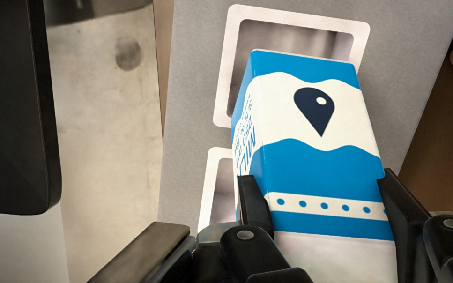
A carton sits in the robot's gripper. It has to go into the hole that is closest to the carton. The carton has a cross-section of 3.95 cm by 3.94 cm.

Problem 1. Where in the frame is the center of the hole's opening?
(287, 77)
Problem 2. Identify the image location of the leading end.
(288, 90)
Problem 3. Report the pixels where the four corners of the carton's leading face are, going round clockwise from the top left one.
(251, 45), (353, 59), (320, 129), (230, 119)
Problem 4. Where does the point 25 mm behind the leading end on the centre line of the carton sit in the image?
(296, 139)
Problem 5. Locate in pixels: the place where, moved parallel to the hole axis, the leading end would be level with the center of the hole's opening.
(286, 77)
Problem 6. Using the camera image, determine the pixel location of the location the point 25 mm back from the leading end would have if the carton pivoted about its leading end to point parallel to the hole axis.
(293, 125)
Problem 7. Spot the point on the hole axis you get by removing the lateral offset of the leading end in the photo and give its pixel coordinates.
(289, 91)
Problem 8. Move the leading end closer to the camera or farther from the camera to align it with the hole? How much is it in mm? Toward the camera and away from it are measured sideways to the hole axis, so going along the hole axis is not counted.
0.4 mm farther
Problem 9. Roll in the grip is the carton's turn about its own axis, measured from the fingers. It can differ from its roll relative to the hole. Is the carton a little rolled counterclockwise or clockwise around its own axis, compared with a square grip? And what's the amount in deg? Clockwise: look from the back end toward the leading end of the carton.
12° clockwise
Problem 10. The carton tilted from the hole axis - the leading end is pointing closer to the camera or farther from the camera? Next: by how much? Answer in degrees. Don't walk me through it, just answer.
15° closer
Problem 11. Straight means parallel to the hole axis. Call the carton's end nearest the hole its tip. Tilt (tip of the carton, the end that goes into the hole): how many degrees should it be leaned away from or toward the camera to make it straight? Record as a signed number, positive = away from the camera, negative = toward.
15°
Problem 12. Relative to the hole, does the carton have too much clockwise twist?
Yes.
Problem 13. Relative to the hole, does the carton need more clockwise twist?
No.
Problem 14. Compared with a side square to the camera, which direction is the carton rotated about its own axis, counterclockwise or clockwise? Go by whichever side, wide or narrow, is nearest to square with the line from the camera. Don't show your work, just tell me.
clockwise
